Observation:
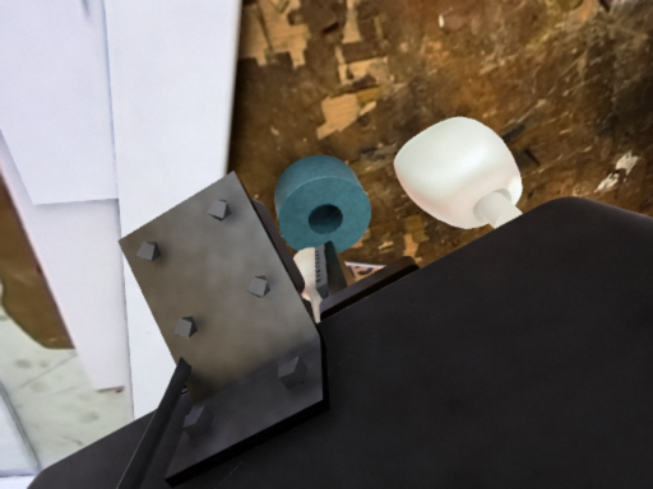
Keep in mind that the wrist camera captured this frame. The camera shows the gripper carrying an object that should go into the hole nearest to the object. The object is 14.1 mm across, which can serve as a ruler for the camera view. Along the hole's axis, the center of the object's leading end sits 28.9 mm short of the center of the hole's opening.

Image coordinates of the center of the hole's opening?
(325, 219)

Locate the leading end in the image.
(309, 261)

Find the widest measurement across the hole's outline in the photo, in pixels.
35 px

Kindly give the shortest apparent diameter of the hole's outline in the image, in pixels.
29 px

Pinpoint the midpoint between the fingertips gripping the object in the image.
(317, 279)

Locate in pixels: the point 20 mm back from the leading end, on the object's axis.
(317, 293)

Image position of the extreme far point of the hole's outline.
(329, 233)

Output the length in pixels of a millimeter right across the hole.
2.1

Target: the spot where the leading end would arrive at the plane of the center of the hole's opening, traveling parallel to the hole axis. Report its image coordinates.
(300, 224)
